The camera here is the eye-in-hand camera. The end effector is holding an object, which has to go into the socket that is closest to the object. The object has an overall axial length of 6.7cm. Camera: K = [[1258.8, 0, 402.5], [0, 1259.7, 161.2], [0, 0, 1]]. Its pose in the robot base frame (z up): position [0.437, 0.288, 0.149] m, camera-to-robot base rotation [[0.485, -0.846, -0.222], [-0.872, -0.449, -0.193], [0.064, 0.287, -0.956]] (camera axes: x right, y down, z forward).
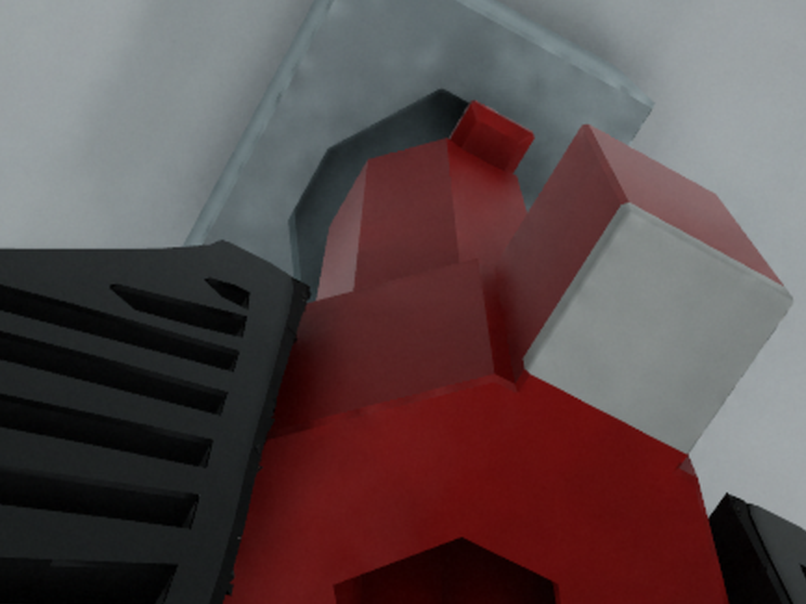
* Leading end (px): [432, 228]
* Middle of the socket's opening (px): [401, 231]
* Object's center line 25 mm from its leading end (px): [438, 326]
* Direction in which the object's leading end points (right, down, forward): [0.00, -0.29, 0.96]
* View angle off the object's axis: 20 degrees
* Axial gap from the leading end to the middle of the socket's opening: 4 mm
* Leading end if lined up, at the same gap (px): [403, 245]
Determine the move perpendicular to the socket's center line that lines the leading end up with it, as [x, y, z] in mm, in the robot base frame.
[-3.1, 1.8, 0.0]
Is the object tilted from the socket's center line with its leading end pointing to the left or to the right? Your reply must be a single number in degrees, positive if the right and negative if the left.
4
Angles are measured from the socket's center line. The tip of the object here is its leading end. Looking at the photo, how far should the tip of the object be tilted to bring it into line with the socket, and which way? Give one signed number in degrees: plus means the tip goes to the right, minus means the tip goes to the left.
-4°
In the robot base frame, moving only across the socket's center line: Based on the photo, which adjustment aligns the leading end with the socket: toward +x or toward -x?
-x
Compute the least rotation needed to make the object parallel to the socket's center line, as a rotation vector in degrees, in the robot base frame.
[3, 2, 0]
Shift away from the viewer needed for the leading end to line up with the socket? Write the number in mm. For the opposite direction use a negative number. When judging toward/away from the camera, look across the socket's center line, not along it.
1
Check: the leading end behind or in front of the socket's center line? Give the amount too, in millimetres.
In front, 1 mm
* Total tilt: 4 degrees
